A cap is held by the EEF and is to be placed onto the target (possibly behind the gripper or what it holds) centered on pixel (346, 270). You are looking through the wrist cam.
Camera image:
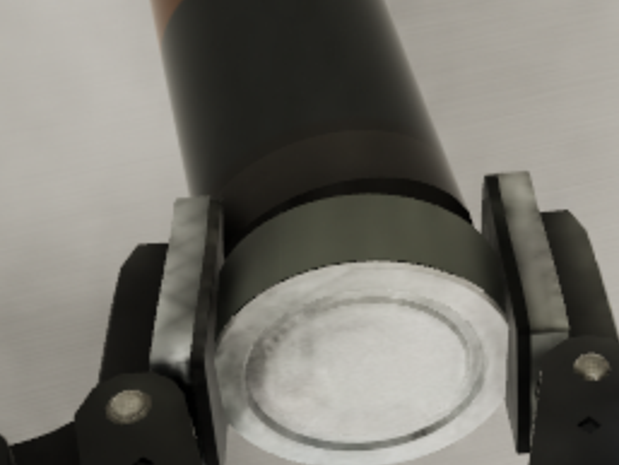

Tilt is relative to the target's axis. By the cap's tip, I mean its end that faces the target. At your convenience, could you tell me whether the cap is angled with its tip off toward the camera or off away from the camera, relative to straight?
Away

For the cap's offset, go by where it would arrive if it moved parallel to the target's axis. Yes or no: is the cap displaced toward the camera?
Yes

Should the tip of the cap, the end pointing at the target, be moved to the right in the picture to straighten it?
No
